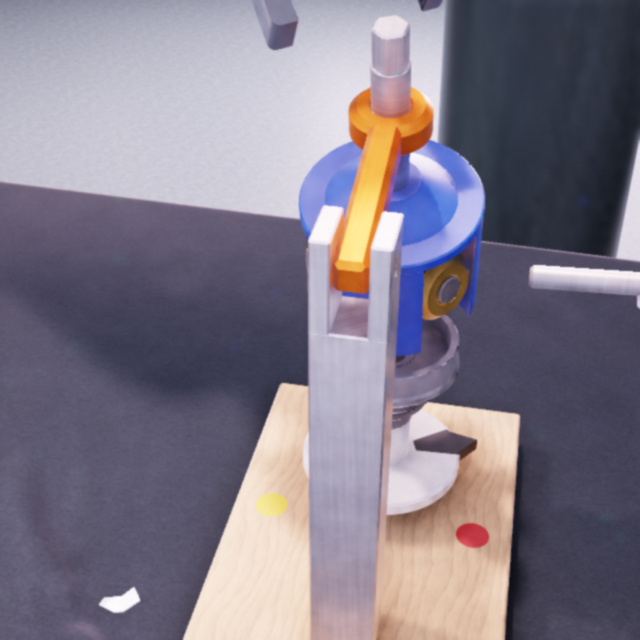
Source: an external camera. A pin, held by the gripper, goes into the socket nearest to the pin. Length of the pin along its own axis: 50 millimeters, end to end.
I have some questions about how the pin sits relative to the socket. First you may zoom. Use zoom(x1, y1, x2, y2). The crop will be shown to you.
zoom(270, 80, 640, 450)
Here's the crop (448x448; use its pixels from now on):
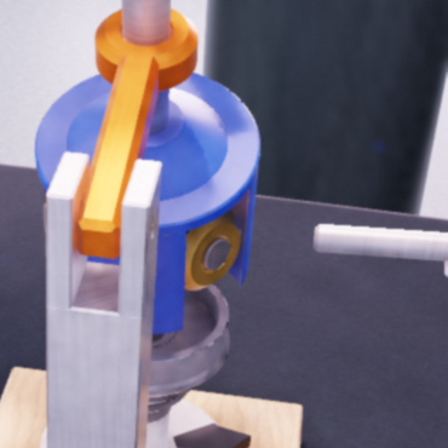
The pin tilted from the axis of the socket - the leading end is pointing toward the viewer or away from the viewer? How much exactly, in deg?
Away, 2 degrees
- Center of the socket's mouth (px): (153, 222)
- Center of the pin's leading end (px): (314, 237)
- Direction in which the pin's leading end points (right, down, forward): [-0.98, -0.08, 0.20]
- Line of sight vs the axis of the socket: 84 degrees
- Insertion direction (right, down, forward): [-0.98, -0.12, 0.17]
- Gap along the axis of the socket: 35.1 mm
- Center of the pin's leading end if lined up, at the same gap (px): (313, 240)
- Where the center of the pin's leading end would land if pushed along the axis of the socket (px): (153, 219)
